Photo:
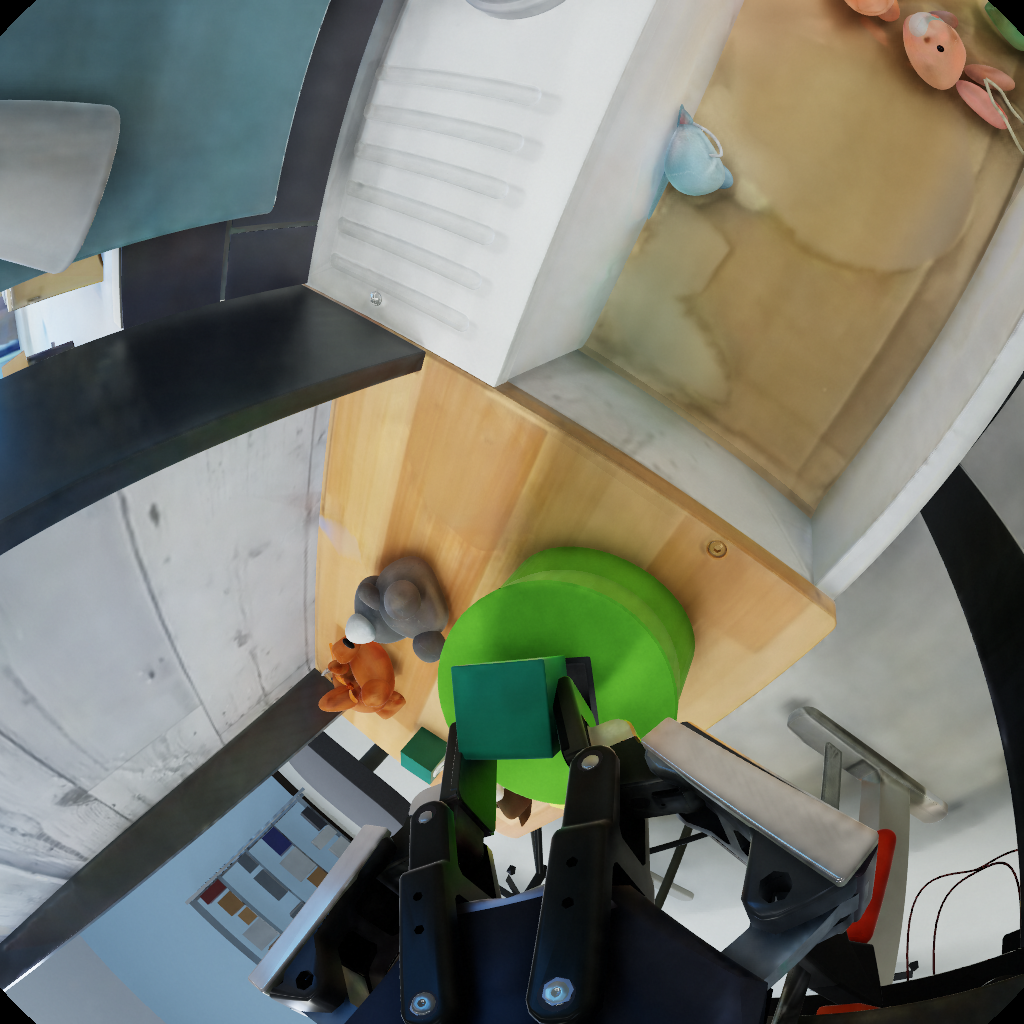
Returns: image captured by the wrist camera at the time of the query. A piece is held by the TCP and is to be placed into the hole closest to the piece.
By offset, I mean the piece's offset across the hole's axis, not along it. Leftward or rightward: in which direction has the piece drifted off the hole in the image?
Leftward
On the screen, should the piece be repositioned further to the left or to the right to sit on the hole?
It should be repositioned further to the right.
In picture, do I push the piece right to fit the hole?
Yes
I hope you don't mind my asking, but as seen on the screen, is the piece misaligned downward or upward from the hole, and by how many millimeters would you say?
Upward, 3.9 mm
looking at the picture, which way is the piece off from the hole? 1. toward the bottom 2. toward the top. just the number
2
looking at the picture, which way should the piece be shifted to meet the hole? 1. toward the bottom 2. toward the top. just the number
1
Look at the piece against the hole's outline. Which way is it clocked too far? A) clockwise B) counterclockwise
B
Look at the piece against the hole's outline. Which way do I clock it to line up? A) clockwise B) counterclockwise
A
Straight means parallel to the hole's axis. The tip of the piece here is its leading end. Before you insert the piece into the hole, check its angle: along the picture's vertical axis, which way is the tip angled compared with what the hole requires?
Down
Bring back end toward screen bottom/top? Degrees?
Toward screen bottom, 17°
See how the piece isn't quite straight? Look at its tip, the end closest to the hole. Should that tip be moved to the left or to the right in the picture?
Right
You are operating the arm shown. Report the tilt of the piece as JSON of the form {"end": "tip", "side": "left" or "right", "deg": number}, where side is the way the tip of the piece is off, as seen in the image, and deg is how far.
{"end": "tip", "side": "left", "deg": 2}
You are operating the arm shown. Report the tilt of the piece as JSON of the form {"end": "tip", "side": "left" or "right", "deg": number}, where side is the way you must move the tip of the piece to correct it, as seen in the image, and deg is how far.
{"end": "tip", "side": "right", "deg": 2}
